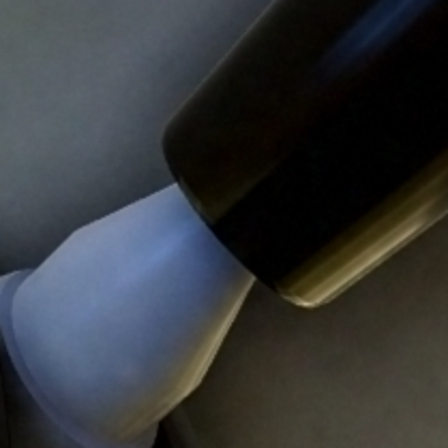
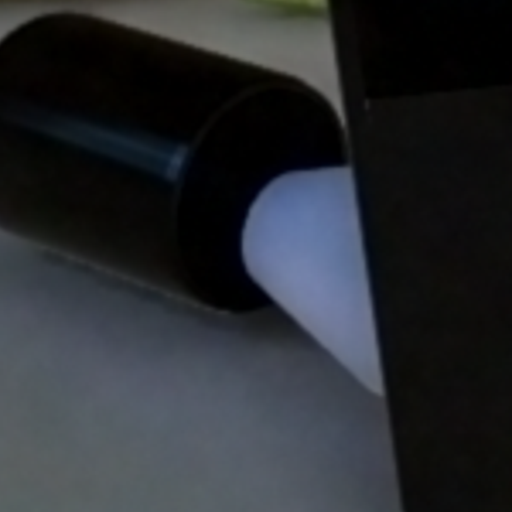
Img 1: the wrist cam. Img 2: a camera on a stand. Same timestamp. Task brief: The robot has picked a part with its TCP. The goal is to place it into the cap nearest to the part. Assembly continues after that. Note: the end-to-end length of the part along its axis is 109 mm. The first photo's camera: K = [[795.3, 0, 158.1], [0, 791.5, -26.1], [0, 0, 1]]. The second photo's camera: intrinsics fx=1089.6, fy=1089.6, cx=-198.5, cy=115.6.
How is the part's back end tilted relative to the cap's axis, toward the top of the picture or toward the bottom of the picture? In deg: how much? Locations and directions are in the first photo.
1° down

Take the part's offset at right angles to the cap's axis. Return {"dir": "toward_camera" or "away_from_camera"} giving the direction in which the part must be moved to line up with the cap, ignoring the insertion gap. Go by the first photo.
{"dir": "toward_camera"}

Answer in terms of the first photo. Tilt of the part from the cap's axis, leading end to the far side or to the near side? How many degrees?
1° to the far side

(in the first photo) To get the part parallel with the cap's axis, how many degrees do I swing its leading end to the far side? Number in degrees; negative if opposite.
-1

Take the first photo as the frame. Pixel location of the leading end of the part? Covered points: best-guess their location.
(228, 216)

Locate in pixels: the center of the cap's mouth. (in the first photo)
(241, 210)

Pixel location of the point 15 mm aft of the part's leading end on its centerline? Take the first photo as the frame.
(92, 345)

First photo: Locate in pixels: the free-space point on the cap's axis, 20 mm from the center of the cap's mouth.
(55, 383)

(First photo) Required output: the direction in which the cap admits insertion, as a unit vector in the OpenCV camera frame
[0.69, -0.71, -0.16]

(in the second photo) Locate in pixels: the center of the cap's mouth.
(263, 198)

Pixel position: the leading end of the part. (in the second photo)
(288, 230)

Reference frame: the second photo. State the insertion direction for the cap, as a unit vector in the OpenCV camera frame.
[-0.41, -0.20, 0.89]

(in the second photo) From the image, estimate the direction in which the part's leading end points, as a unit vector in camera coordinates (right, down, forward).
[-0.41, -0.18, 0.89]

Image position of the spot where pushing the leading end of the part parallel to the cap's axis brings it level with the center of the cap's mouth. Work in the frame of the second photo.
(268, 223)

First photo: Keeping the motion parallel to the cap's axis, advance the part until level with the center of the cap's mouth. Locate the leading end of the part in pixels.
(243, 201)

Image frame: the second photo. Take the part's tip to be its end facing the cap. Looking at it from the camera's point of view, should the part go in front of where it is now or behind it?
front

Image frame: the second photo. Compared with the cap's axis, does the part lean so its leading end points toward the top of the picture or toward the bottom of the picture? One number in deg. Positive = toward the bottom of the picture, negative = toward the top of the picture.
1
